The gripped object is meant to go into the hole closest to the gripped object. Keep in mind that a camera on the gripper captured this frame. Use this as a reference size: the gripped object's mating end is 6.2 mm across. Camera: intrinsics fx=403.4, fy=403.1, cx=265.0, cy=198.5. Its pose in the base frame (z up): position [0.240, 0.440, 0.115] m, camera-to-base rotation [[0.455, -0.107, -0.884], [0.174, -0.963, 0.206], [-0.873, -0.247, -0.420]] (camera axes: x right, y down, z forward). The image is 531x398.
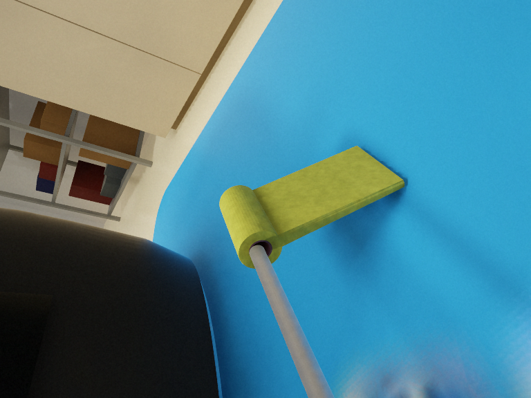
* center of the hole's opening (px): [260, 250]
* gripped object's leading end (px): [256, 251]
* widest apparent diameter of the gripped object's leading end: 16 px
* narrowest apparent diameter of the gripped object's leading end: 12 px
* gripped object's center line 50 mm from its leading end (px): [302, 355]
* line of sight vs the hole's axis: 38.5°
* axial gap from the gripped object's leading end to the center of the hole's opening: 1 mm
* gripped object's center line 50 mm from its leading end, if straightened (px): [303, 354]
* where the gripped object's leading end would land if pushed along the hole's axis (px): [255, 248]
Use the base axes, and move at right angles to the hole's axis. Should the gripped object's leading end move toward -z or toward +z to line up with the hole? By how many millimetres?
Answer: -z, 2 mm
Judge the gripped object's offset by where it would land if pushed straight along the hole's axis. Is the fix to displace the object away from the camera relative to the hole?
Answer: Yes
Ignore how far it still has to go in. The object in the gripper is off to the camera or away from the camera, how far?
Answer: To the camera, 2 mm.
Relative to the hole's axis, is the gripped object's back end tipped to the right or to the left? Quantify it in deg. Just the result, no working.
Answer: left, 0.4°
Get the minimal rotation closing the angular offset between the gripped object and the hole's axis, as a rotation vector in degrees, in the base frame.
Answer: [0, 0, 1]
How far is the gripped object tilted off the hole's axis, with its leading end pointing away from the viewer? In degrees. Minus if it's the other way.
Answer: -0.5
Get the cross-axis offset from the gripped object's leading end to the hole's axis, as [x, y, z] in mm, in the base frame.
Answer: [-0.1, -0.1, -2.3]
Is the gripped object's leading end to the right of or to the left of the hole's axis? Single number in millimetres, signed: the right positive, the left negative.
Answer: -2
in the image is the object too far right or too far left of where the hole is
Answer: too far left
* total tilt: 0.6°
